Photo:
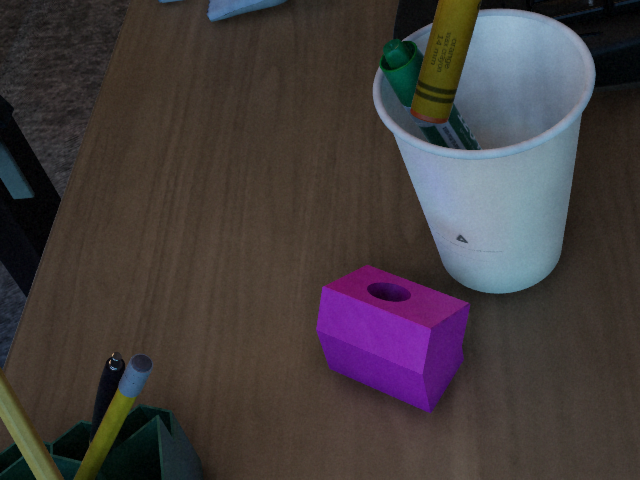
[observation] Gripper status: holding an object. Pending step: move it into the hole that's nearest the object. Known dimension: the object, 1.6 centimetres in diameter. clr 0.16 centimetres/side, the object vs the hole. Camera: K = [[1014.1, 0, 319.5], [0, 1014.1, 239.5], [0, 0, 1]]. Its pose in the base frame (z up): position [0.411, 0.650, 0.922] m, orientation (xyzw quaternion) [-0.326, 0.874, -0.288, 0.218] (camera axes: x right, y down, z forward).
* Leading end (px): (428, 116)
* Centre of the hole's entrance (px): (389, 291)
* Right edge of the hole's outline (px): (411, 295)
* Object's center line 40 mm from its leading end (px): (455, 19)
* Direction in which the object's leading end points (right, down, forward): [-0.21, 0.88, 0.42]
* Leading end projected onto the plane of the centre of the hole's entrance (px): (397, 293)
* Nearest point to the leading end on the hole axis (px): (419, 115)
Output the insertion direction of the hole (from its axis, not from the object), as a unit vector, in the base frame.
[-0.11, 0.53, -0.84]
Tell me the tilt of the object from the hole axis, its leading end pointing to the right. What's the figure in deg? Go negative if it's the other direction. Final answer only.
-5
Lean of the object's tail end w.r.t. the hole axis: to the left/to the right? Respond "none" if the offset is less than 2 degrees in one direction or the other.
Right
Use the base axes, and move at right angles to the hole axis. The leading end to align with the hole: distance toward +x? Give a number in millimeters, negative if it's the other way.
3.3
